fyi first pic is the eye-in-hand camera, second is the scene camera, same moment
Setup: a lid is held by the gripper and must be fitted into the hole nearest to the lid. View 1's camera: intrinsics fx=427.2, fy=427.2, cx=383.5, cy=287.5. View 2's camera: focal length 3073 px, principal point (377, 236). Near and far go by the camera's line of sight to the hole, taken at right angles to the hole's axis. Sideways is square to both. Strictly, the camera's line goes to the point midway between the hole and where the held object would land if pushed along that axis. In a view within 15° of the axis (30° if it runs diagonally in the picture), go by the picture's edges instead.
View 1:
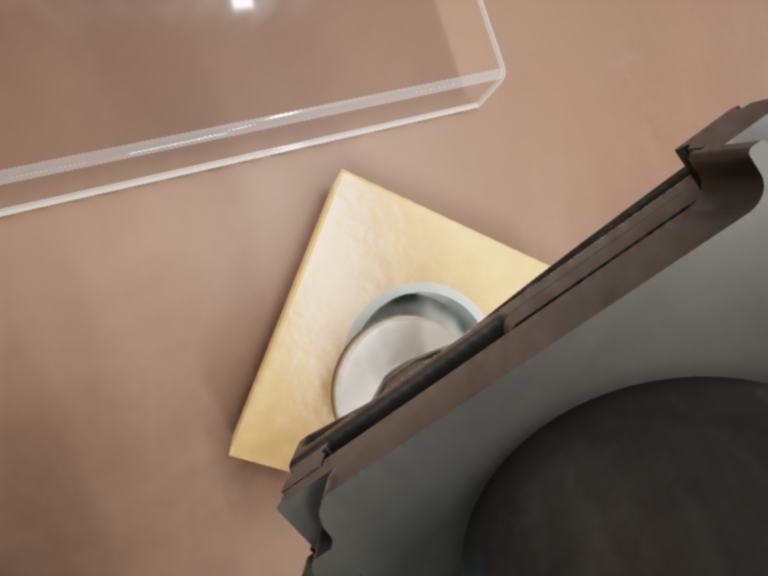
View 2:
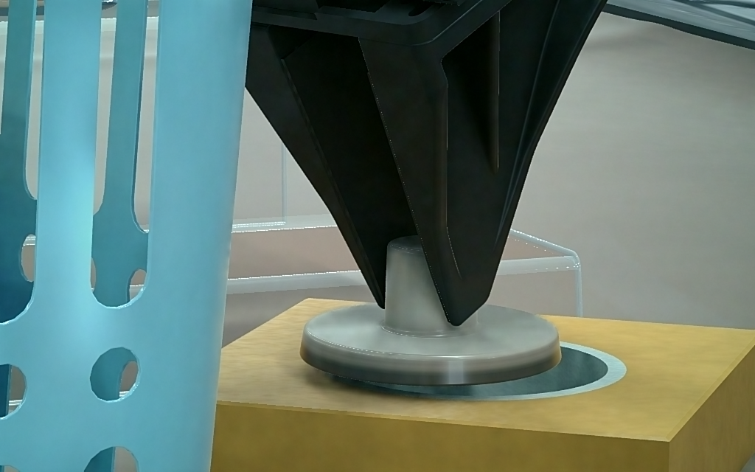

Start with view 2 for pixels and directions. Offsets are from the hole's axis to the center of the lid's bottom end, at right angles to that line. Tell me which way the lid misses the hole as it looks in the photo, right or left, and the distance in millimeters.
Left, 10.0 millimeters
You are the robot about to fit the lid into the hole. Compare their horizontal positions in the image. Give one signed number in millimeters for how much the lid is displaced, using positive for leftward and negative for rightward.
+10.0 mm
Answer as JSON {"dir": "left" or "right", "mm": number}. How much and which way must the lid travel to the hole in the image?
{"dir": "right", "mm": 10.0}
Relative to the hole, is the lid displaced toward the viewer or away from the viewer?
Toward the viewer
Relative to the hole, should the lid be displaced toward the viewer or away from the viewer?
Away from the viewer
